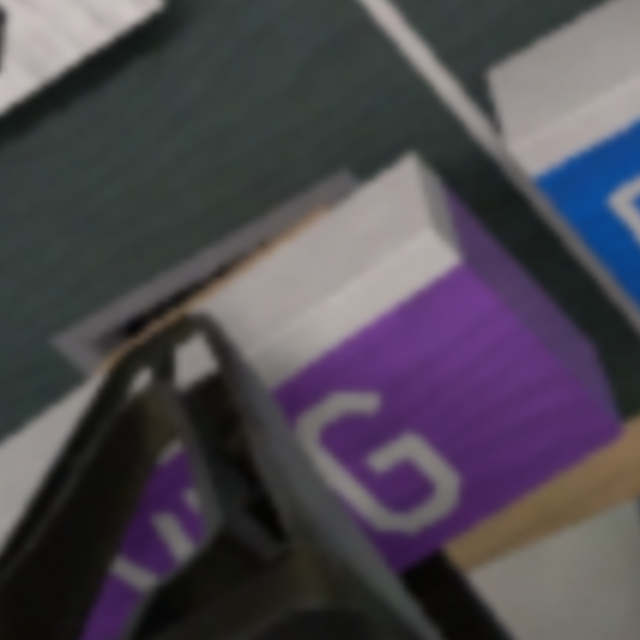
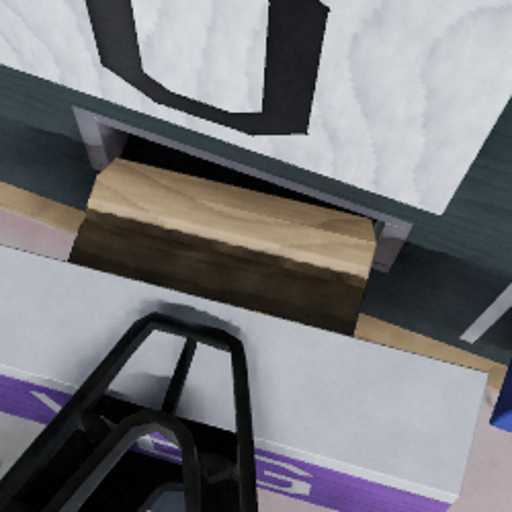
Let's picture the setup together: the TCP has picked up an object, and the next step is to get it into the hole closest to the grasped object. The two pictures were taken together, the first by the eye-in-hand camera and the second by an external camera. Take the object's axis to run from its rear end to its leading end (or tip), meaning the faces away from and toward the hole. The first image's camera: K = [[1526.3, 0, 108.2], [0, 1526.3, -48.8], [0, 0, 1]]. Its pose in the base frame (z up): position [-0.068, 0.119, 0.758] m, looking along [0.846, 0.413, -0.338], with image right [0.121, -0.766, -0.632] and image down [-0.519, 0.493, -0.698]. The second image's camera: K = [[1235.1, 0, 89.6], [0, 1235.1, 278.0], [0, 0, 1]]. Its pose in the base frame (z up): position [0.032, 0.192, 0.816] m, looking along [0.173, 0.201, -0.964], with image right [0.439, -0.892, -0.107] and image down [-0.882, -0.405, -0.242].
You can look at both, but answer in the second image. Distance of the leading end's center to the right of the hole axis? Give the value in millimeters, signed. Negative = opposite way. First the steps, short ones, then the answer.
Leading end at (242, 207), hole at (237, 193)
Gap along the axis ≈ 2.6 mm
Pushed straight in, it lands at (248, 191)
Its miss has a component of 9.8 px to the right
Scale that way ≈ 6.8 px/mm
Offset = 9.8 / 6.8 = 1.4 mm
Final answer: 1.4
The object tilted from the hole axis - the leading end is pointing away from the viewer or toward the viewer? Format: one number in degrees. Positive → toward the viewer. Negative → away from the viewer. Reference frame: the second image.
-6
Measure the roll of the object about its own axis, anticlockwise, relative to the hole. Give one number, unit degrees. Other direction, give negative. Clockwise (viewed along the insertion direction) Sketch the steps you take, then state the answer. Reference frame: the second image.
Across its leading end, its midline runs from (117, 177) to (372, 239)
Matched to the hole, that would run from (117, 174) to (371, 241)
So it's rolled about 3° anticlockwise
Final answer: 3
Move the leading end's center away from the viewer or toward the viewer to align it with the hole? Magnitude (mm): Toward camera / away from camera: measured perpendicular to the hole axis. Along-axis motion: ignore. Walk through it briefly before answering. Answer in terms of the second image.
The second image: leading end at (242, 207), hole at (237, 193)
The first image: leading end at (252, 317), hole at (253, 321)
Let g be the gap along the axis, d the offset away from the second image's camera, and s the offset to the right in the second image
s ≈ 1.4 mm
In the second image it looks 1.7 mm out along the axis: 0.96 g + 0.28 d = 1.7
In the first image it looks -0.2 mm across the axis (right is positive): 0.49 d + 0.87 s = -0.2
Solving: g = 2.6 mm, d = -2.9 mm
Final answer: Away, 2.9 mm
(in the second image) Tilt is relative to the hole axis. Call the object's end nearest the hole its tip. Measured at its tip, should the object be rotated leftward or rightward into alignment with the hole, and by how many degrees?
Rightward, 4°
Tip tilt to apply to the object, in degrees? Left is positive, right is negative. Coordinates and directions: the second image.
-4°
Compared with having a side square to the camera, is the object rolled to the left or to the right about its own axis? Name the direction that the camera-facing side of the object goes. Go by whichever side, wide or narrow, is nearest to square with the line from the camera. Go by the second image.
Left
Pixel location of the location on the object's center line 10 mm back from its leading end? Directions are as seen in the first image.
(254, 364)
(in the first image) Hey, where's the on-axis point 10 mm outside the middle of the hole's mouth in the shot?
(255, 375)
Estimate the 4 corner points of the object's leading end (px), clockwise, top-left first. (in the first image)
(105, 354), (325, 197), (403, 279), (184, 428)
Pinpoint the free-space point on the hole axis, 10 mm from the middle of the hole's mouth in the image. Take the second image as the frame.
(213, 253)
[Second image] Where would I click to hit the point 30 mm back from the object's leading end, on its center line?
(183, 400)
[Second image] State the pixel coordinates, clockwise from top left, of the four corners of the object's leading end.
(111, 153), (377, 217), (367, 259), (123, 198)
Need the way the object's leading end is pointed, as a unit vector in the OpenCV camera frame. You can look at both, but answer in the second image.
[0.31, -0.91, 0.28]
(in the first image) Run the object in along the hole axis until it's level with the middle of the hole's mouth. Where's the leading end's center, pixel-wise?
(251, 303)
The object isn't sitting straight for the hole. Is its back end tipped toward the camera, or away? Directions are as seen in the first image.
Toward
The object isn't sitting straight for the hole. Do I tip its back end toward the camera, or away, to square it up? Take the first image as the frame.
Away
